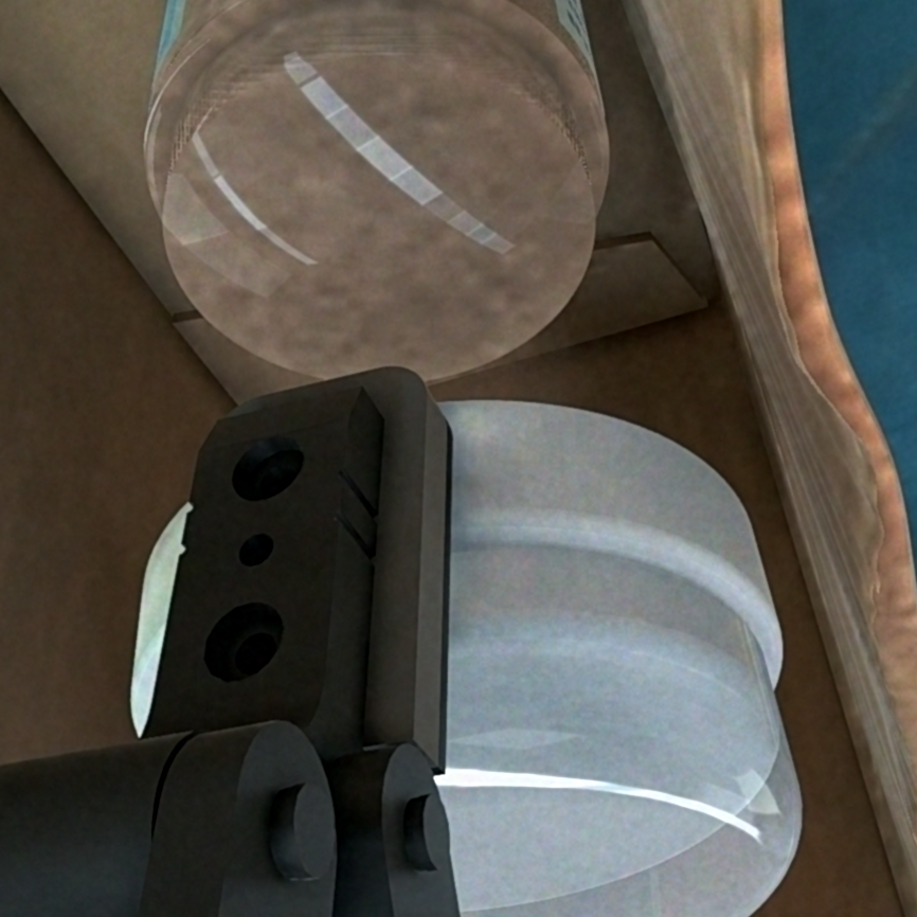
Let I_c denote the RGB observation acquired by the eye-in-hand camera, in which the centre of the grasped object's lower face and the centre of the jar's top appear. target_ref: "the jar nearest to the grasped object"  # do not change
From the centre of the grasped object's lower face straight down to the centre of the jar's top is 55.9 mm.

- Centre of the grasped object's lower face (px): [456, 600]
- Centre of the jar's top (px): [383, 241]
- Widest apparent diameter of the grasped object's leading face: 611 px
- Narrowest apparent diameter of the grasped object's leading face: 341 px
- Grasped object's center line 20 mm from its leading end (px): [469, 758]
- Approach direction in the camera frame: [-0.09, -0.73, 0.67]
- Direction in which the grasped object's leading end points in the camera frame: [-0.11, -0.73, 0.67]
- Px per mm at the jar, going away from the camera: 5.3
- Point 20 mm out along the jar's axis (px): [385, 342]
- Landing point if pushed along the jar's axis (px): [436, 276]
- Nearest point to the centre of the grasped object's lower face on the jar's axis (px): [390, 569]
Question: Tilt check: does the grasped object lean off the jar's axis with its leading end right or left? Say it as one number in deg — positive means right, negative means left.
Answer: -1.0
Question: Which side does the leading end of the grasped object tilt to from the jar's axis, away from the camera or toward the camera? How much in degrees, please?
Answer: 0.2° away
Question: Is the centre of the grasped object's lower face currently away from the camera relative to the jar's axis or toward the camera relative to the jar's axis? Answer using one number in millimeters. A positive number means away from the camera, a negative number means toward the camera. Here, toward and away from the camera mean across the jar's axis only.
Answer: +7.0
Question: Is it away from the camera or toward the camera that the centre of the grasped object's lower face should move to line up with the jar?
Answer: Toward
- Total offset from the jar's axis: 10.2 mm
